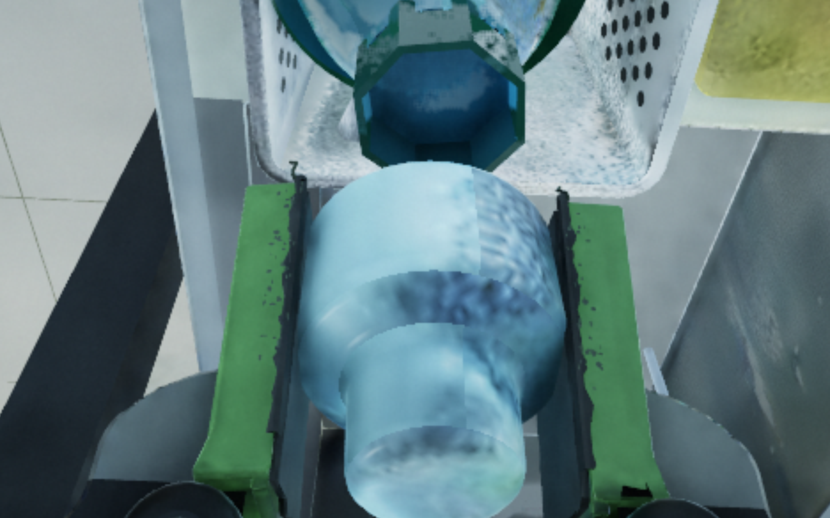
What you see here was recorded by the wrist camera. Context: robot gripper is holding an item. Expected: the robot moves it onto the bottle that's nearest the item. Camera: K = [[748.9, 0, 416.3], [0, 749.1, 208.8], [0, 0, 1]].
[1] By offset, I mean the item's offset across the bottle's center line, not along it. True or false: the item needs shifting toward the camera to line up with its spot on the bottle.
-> True
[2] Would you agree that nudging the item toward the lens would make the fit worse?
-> No
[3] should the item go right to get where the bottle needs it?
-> yes
